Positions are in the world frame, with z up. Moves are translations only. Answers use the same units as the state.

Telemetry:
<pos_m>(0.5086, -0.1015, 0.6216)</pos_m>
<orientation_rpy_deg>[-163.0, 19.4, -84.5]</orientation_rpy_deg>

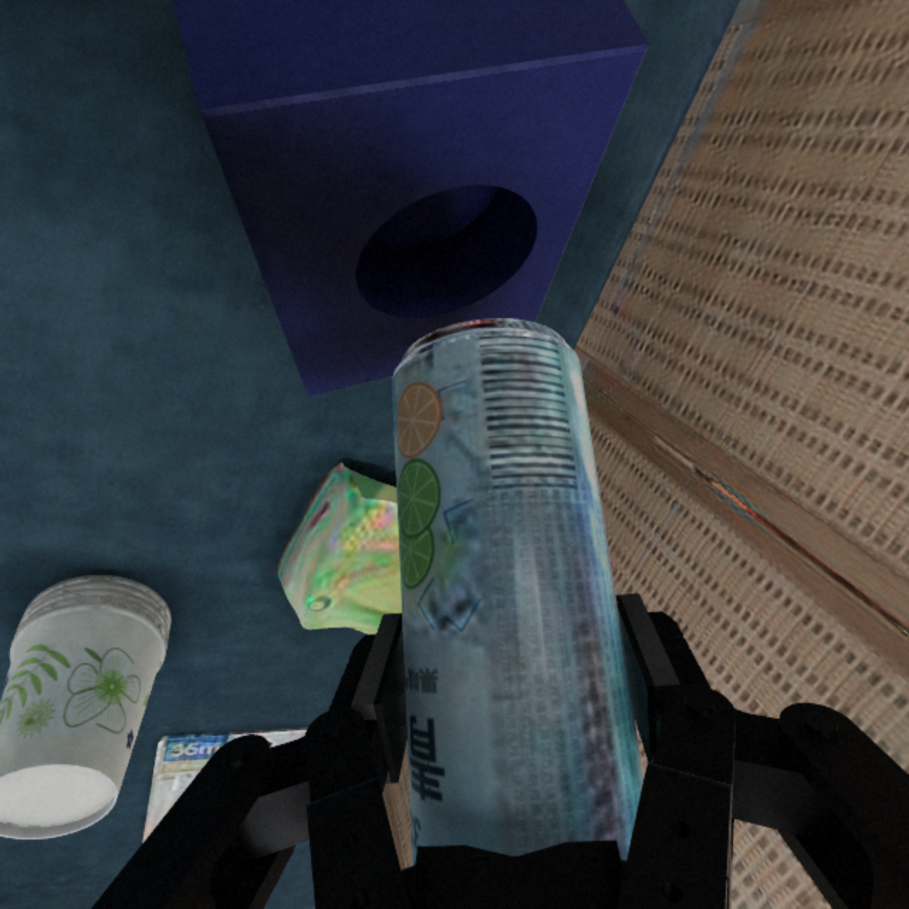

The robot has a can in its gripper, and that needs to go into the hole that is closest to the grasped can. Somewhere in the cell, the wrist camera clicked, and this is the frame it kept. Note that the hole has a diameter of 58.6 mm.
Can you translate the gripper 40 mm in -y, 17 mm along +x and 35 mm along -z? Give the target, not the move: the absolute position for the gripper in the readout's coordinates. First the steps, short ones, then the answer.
Now at (0.5086, -0.1015, 0.6216)
Move by (0.0170, -0.0400, -0.0350)
x: 0.5086 + 0.0170 = 0.5256
y: -0.1015 - 0.0400 = -0.1415
z: 0.6216 - 0.0350 = 0.5866
Answer: (0.5256, -0.1415, 0.5866)
